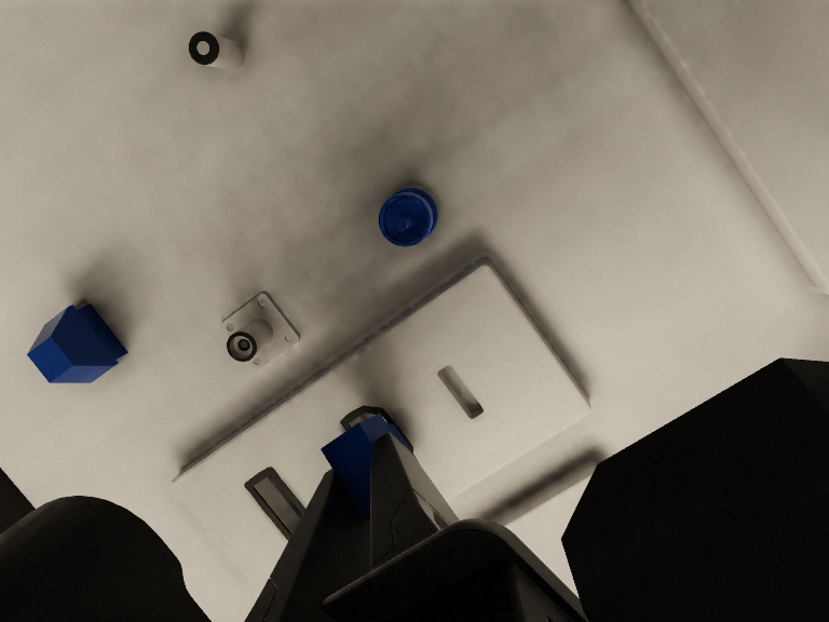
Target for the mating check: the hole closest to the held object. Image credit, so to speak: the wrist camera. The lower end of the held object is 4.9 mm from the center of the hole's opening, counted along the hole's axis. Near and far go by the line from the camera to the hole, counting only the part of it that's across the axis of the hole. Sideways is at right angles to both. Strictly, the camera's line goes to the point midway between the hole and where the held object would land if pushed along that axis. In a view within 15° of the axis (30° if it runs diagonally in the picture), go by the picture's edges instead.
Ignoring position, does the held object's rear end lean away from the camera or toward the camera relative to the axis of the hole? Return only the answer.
Toward
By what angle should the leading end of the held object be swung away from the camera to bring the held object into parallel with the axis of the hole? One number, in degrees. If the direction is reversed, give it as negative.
-8
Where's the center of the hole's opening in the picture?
(380, 440)
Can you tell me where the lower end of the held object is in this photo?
(395, 451)
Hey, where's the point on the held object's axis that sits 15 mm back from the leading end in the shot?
(376, 462)
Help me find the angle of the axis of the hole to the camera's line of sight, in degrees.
26°
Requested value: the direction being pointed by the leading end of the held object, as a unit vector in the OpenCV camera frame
[0.29, -0.02, 0.96]
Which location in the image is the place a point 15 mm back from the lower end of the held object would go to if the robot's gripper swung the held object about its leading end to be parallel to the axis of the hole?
(386, 475)
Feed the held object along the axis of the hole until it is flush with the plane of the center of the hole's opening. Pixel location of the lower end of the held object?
(397, 443)
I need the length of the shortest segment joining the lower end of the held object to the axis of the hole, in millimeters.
5.0 mm
